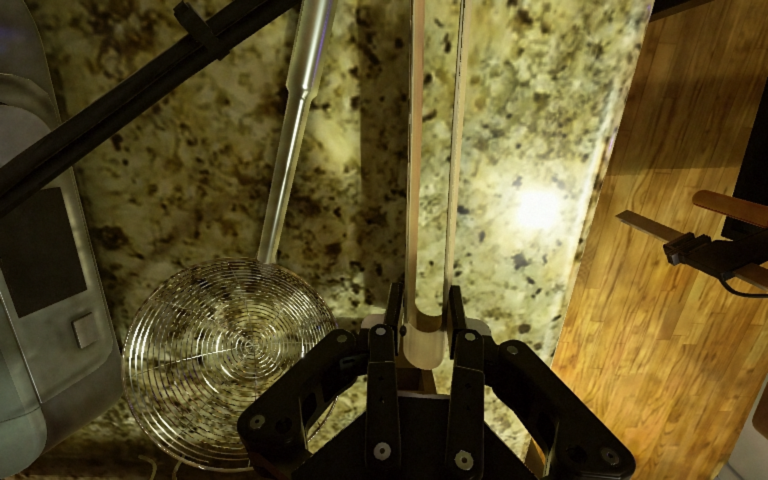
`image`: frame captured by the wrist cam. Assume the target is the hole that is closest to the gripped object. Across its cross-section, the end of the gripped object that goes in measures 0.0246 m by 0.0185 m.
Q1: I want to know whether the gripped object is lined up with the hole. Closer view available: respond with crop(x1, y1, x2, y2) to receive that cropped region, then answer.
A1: crop(350, 240, 540, 430)
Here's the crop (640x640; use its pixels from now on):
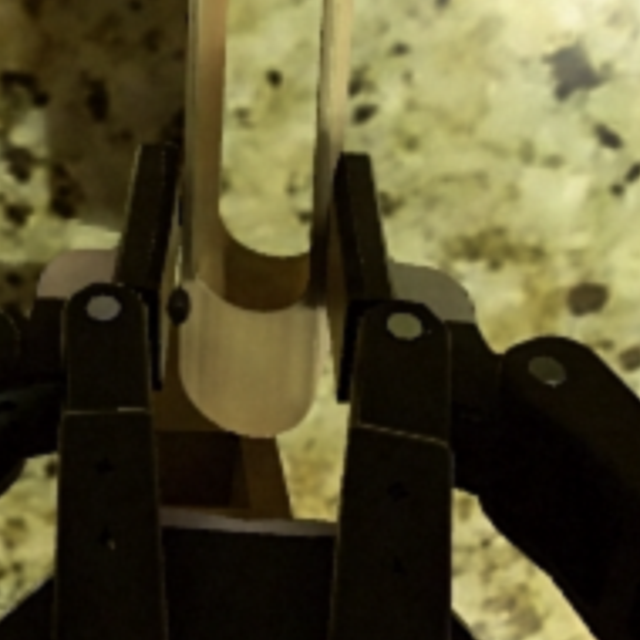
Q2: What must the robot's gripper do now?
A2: Tilt the gripped object's back end 4° to the right, pivoting on its leading end. Turn it 20° anticlockwise, as seen from its back end. Move the gripped object 12.9 mm to the left and 4.6 mm toward the viewer. Then push it straight in.
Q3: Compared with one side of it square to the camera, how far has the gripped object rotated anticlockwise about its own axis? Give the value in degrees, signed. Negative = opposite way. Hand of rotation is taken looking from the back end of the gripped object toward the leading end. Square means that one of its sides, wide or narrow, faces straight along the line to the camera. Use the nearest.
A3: -11
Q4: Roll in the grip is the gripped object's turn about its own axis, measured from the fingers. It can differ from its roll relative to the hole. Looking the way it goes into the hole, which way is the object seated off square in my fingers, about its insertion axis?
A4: Clockwise
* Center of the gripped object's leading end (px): (254, 403)
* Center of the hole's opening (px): (176, 466)
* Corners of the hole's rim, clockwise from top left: (107, 428), (238, 432), (251, 508), (109, 504)
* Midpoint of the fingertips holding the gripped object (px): (251, 189)
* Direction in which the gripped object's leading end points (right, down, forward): [0.00, 0.94, 0.34]
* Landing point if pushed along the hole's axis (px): (247, 460)
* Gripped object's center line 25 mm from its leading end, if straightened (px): (268, 289)
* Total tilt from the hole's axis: 4°
